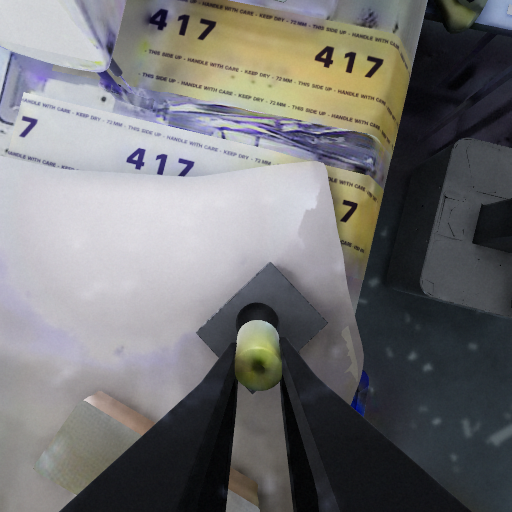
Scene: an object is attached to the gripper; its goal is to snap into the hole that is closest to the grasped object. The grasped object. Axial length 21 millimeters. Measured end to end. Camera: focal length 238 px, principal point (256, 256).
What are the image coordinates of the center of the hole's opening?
(257, 325)
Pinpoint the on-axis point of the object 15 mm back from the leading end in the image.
(258, 359)
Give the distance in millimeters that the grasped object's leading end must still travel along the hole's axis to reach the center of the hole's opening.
Unclear from nearly end-on: probably 13 to 28 mm. A side view would help.
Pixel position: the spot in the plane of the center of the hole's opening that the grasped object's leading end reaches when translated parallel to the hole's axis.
(258, 324)
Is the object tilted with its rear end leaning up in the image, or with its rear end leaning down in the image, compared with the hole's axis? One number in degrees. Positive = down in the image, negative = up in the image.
+14
